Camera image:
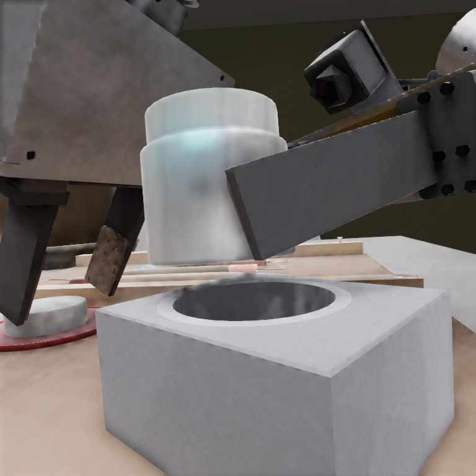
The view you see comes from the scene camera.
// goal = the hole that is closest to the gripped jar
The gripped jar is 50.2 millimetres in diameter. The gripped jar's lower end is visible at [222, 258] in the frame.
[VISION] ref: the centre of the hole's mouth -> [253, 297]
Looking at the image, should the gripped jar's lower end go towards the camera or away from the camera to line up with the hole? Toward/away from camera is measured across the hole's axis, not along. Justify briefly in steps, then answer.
Bottom at [222, 258], hole at [253, 297]
Gap along the axis ≈ 12.6 mm
Pushed straight in, it lands at [225, 294]
Its miss has a component of 4.7 px away from the camera
Scale that way ≈ 0.65 px/mm
Offset = 4.7 / 0.65 = 7.2 mm
Answer: Towards
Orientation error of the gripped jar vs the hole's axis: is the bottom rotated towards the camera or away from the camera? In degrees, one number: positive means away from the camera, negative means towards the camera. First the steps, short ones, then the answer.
If it were straight, the gripped jar would be seen about 83° from end-on
It's seen about 87° from end-on
Its rear end leans 87 - 83 = 4° away from the camera, so its bottom points towards the camera
Answer: -4
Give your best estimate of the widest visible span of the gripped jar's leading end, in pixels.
148 px
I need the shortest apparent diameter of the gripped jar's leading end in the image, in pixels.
7 px
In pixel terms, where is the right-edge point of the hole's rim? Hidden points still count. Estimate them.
[333, 292]
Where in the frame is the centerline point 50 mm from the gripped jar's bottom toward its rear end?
[211, 115]
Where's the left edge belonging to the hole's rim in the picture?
[173, 302]
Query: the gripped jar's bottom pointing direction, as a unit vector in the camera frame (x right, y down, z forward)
[0.08, 1.00, -0.01]
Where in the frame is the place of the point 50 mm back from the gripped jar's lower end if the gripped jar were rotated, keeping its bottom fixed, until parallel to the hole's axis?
[213, 112]
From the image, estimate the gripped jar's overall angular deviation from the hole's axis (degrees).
4 deg
